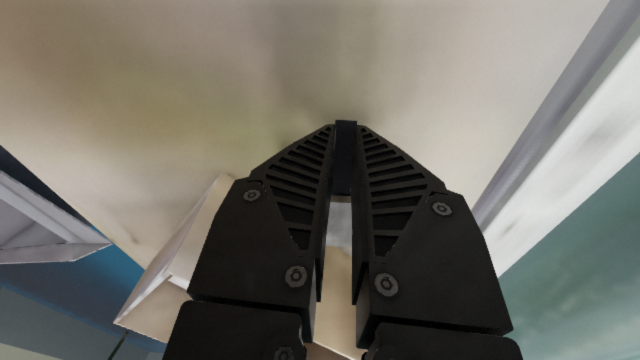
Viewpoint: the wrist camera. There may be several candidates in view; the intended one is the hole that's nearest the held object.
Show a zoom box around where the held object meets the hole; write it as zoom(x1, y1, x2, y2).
zoom(280, 100, 380, 200)
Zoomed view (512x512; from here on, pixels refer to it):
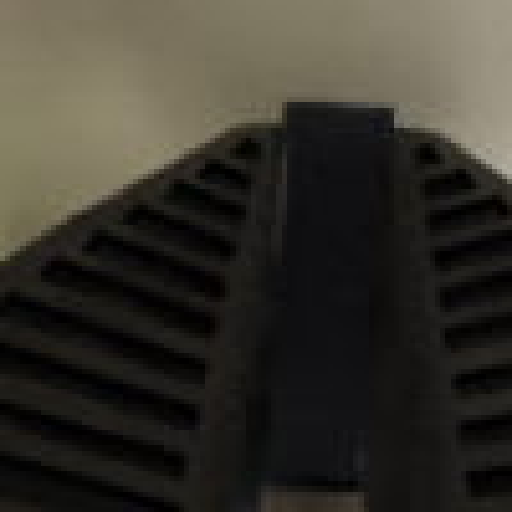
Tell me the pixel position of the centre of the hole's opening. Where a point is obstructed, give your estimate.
(310, 480)
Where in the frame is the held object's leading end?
(312, 474)
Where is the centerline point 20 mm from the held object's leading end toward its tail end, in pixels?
(325, 293)
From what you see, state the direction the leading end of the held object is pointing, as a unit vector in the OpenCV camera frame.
[-0.02, 0.90, 0.43]
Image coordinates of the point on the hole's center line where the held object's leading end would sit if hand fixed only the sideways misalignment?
(310, 471)
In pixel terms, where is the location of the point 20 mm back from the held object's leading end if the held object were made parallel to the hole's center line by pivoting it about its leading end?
(322, 317)
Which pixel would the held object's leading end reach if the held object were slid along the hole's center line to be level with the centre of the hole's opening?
(311, 483)
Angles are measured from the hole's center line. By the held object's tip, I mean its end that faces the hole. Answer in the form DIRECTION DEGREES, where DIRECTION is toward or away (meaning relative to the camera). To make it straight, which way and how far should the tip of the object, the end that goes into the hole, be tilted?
away 15
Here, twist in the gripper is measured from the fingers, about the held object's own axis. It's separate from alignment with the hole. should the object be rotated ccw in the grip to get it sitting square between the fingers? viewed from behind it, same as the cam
yes
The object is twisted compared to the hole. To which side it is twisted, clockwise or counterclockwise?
Clockwise
